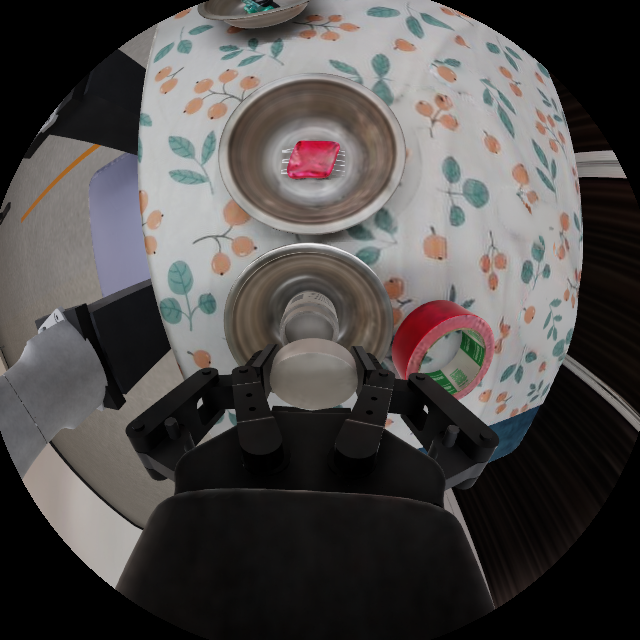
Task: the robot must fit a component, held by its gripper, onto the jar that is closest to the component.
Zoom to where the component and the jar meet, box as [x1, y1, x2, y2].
[220, 280, 400, 460]
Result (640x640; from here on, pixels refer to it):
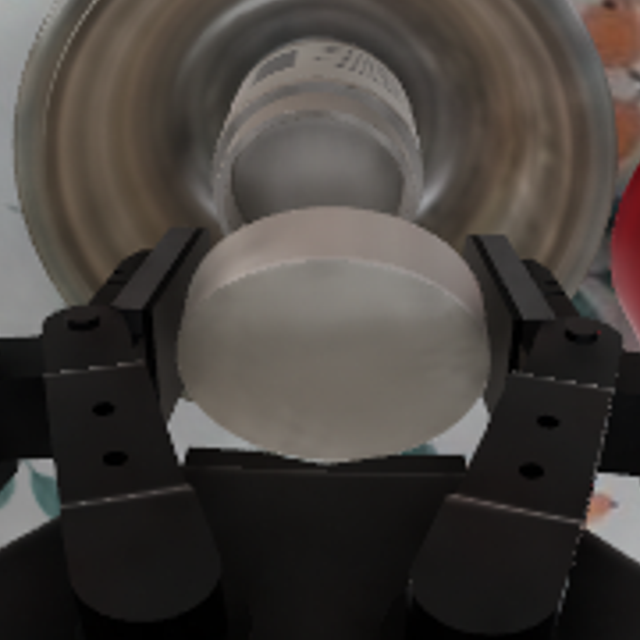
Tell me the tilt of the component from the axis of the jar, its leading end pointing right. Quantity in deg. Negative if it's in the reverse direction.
0
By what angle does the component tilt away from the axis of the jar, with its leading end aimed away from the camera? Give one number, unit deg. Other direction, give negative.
-13
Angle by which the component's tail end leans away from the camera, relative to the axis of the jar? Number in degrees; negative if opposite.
13
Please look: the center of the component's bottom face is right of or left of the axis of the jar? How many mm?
4.6 mm right
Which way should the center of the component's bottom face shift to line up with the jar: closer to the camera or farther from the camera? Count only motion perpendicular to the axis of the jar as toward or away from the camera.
closer
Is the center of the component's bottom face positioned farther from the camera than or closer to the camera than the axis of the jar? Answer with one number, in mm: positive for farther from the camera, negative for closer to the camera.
3.3
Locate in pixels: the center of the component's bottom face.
(334, 321)
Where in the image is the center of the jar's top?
(315, 204)
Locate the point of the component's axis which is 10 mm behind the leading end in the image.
(333, 365)
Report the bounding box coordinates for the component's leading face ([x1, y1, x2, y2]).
[188, 205, 482, 411]
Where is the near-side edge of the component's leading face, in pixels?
(341, 206)
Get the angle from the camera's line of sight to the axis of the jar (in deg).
26
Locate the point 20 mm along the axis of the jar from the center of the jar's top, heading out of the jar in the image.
(312, 250)
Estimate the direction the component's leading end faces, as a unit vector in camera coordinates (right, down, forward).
[0.01, -0.56, 0.83]
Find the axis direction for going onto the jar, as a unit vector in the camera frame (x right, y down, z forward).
[-0.01, -0.36, 0.93]
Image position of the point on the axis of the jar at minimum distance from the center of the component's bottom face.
(308, 304)
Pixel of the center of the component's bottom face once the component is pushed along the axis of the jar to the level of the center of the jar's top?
(336, 220)
